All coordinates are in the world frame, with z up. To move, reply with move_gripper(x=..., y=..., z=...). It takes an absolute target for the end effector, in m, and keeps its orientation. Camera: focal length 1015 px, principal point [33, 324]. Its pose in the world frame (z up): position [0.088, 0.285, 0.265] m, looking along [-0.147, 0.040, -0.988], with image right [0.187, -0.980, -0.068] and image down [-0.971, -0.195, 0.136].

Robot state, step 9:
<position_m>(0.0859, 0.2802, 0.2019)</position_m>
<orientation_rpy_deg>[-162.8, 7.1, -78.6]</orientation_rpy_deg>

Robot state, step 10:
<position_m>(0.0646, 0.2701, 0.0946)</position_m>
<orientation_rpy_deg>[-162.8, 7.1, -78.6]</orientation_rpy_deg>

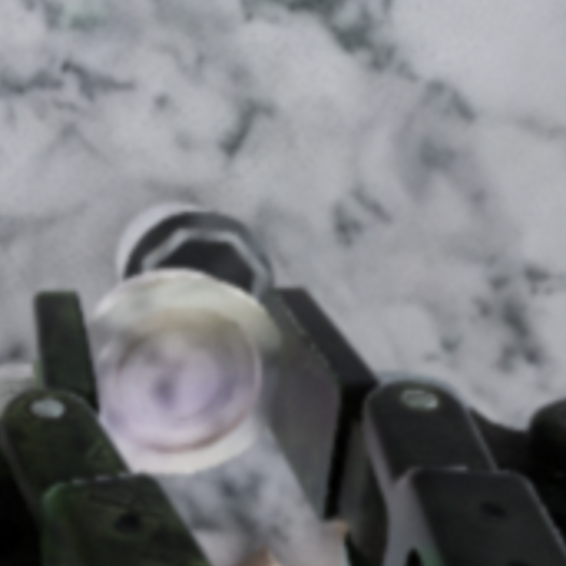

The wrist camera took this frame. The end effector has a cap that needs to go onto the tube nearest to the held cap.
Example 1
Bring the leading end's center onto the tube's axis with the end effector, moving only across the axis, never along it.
move_gripper(x=0.0734, y=0.2645, z=0.0946)

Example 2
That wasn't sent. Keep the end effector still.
move_gripper(x=0.0646, y=0.2701, z=0.0946)
